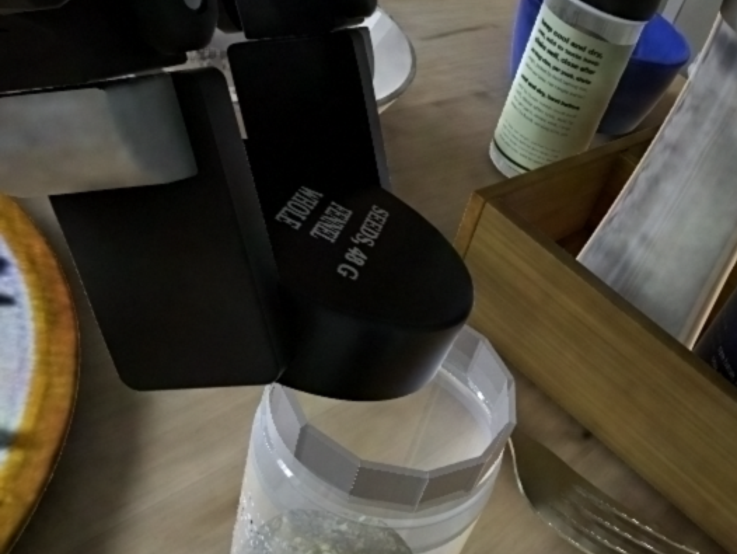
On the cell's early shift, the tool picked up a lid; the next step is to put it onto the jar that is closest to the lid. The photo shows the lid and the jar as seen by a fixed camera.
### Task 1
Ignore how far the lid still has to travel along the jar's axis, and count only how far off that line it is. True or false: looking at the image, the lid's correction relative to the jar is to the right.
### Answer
True
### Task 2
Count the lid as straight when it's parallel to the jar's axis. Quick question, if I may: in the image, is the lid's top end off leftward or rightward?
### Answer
It is off 10° rightward.
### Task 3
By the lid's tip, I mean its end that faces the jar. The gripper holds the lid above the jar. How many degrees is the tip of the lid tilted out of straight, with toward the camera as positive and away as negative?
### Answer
+12°
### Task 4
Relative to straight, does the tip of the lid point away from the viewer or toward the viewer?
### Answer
toward
